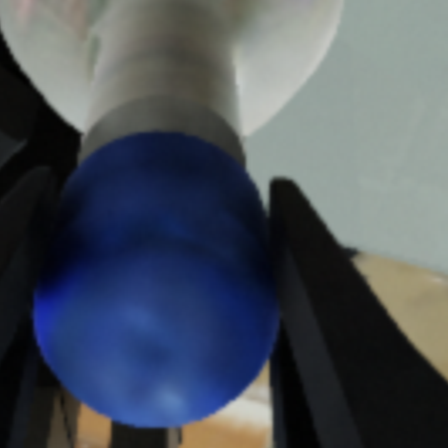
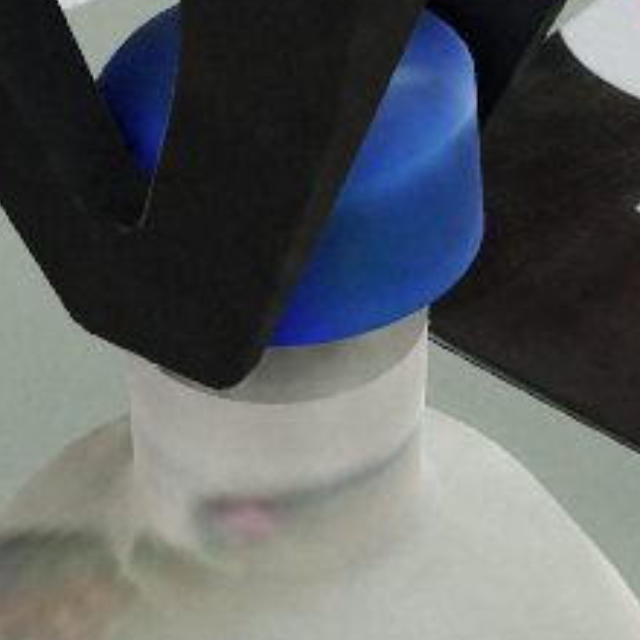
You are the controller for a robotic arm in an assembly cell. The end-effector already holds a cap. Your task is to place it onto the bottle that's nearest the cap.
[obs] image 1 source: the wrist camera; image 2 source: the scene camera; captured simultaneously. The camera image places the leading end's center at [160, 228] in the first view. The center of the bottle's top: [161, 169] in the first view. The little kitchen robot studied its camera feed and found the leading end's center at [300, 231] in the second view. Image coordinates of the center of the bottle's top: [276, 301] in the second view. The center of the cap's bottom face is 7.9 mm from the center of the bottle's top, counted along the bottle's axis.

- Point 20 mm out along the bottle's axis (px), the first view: [156, 302]
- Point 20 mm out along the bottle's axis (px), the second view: [273, 92]
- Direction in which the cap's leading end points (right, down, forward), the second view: [0.06, 0.80, 0.59]
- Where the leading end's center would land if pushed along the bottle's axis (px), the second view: [300, 310]
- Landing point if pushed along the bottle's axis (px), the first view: [162, 181]

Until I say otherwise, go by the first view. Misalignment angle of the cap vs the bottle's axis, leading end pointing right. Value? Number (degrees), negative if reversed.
1

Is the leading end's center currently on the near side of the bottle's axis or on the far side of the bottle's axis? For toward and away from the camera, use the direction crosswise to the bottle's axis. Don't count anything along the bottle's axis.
Far side

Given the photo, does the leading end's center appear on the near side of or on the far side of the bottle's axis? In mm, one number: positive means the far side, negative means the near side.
2

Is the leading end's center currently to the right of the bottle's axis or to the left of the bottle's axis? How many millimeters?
0 mm

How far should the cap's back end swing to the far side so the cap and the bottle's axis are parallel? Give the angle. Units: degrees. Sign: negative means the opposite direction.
6

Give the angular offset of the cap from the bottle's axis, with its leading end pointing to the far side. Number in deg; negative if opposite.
6
